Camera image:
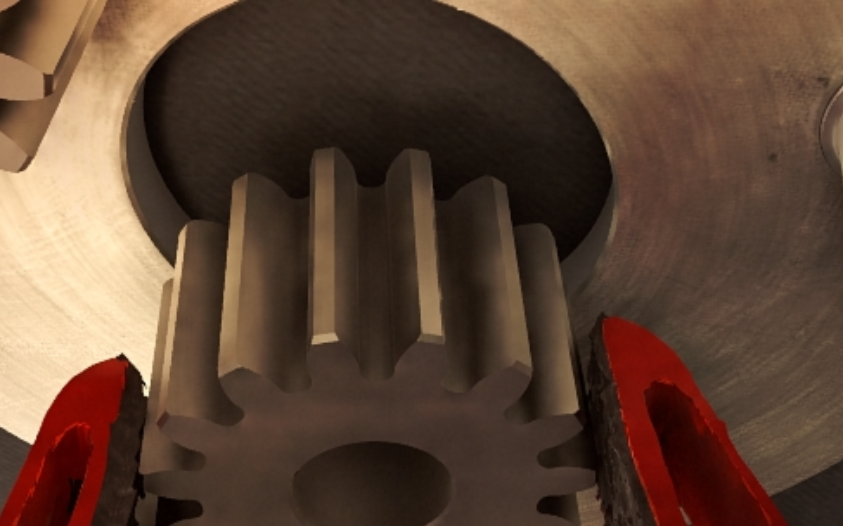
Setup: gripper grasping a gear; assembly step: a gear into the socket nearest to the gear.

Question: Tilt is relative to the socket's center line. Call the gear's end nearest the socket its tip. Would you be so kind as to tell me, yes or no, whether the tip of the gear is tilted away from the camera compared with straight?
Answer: Yes
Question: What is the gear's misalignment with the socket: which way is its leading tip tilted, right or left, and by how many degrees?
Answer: Left, 9 degrees
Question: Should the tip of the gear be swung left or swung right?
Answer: It should be swung right.
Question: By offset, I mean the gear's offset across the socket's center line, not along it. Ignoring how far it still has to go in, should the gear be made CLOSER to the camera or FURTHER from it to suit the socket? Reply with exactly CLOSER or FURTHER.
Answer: CLOSER
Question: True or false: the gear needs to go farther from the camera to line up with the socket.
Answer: False
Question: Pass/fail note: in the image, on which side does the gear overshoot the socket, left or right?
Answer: Right
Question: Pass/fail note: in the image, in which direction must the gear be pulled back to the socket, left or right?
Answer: Left
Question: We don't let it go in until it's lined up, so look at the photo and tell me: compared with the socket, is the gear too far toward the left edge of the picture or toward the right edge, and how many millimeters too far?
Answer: Toward the right edge, 2.0 mm
